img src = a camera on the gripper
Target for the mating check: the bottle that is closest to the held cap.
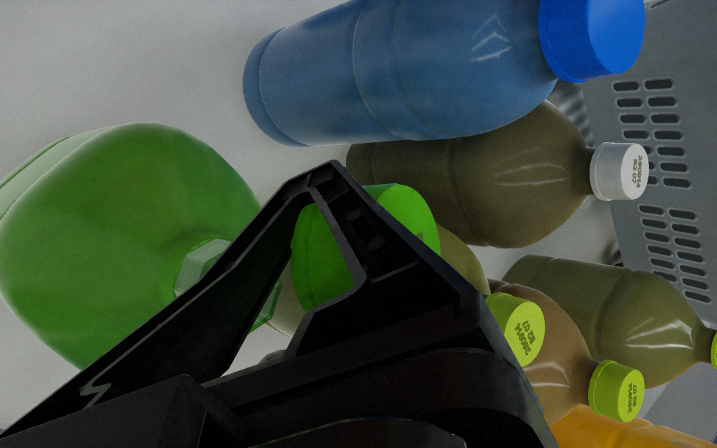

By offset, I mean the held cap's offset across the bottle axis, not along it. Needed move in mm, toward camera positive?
3.6 mm

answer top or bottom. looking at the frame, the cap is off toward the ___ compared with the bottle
top

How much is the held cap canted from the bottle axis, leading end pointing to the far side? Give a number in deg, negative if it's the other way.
-13.2

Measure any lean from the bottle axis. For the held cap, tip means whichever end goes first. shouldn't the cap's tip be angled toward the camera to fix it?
no

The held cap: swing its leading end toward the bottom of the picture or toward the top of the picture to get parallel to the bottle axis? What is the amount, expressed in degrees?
up, 12.0 degrees

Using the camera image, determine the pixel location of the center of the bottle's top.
(239, 291)

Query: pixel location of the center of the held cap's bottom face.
(339, 257)

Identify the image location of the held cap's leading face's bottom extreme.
(330, 330)

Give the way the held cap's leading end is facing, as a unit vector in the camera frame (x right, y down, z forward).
[-0.80, 0.06, 0.60]

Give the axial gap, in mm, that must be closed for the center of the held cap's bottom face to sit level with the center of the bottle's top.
34.4 mm

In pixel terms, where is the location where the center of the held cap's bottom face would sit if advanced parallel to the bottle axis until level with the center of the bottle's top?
(268, 242)

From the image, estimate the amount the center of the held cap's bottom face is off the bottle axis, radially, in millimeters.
15.3 mm
